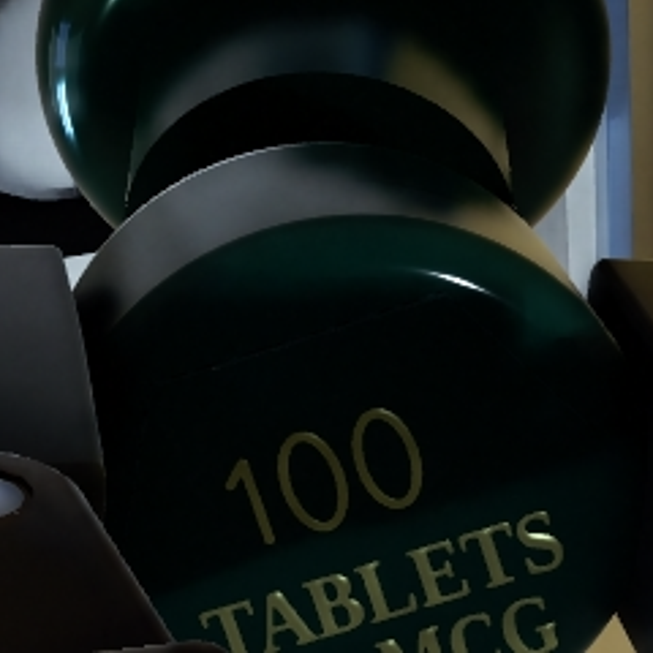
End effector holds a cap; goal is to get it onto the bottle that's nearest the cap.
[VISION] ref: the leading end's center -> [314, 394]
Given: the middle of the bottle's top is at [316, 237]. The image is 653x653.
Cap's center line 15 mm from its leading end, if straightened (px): [314, 533]
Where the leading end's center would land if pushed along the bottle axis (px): [314, 238]
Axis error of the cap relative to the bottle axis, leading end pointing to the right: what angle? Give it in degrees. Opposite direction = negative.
-8
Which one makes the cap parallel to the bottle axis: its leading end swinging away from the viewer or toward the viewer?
Toward
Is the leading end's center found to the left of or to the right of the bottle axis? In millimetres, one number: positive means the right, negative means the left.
-0.2
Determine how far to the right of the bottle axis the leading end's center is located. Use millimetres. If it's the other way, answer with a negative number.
-0.2
